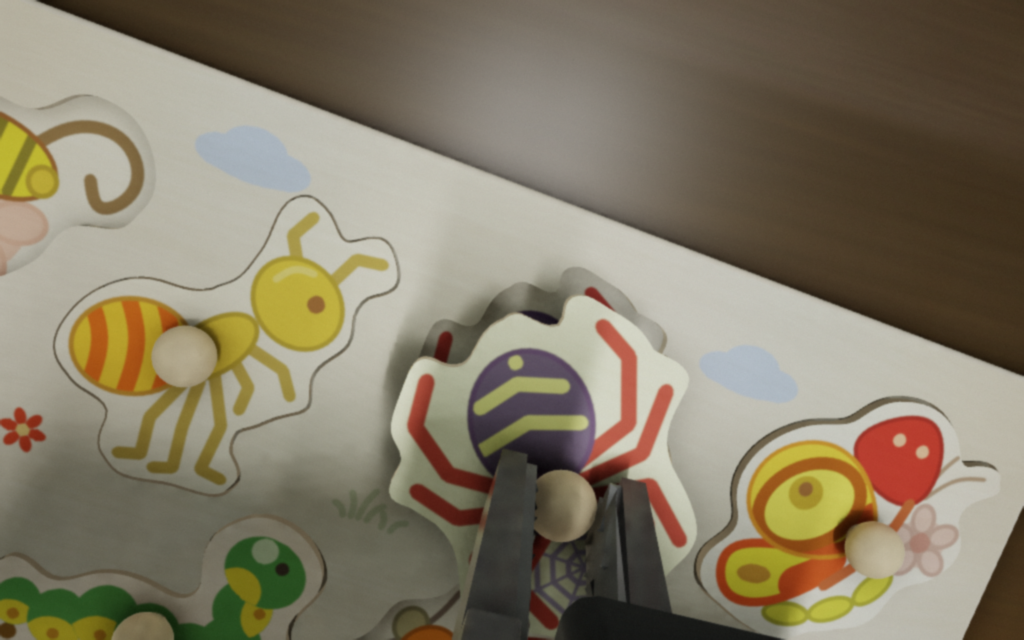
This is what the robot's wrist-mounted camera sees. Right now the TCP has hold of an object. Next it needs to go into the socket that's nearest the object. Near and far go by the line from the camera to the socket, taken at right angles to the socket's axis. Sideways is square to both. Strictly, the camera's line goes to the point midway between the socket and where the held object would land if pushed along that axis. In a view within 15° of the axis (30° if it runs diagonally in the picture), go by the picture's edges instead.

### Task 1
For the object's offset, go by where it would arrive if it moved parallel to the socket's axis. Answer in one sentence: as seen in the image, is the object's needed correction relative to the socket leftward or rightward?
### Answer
Its needed correction is rightward.

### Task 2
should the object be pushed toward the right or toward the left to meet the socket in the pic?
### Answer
toward the right

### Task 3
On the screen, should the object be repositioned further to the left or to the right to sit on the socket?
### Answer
It should be repositioned further to the right.

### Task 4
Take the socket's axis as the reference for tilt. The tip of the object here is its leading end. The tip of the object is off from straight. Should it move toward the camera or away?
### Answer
toward

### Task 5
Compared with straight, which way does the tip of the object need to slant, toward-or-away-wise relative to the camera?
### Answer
Toward the camera
